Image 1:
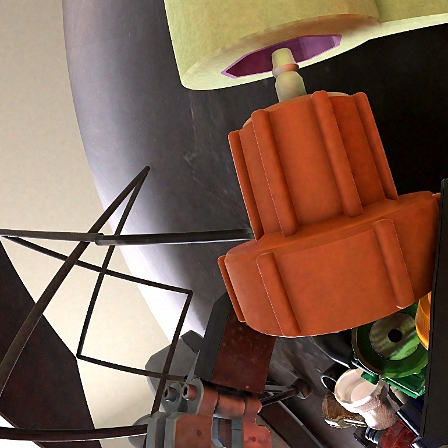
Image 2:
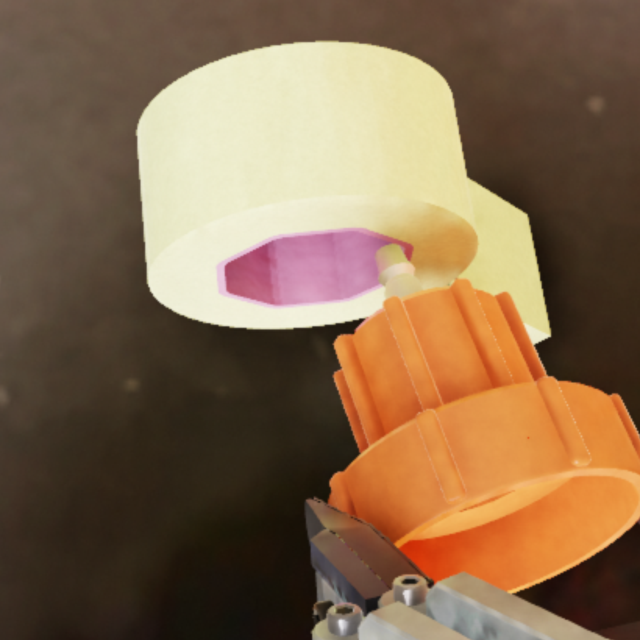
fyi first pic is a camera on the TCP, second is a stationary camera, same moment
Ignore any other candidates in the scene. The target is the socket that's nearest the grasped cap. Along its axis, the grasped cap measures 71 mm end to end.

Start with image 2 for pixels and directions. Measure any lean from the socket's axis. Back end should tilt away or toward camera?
away
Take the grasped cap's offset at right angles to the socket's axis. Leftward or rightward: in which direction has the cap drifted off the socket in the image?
Rightward
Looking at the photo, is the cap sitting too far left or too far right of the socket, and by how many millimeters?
Too far right, 17 mm
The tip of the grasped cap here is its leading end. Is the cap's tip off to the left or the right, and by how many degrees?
The left, 11°
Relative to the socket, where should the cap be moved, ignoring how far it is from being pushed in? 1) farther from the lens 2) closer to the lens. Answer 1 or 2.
1
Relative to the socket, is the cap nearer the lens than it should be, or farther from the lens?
Nearer
